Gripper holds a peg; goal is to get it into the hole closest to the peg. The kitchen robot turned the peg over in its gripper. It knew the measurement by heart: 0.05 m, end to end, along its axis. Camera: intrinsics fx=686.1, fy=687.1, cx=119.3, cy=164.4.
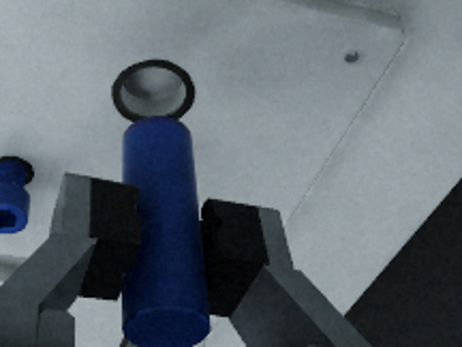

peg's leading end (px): (157, 139)
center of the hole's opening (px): (153, 94)
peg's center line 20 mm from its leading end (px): (160, 206)
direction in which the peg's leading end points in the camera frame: [0.00, -0.73, 0.68]
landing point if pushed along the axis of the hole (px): (154, 78)
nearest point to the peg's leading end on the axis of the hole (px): (155, 155)
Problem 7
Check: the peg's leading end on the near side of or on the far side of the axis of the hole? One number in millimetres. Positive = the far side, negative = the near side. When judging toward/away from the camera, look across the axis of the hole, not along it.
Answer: -5.0
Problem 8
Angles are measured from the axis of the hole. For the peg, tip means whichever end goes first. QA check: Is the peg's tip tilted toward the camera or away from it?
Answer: The tip is tilted 3° toward the camera.
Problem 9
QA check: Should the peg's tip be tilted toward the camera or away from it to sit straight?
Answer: The tip should be tilted 3° away from the camera.
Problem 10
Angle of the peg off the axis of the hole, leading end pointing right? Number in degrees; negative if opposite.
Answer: 0
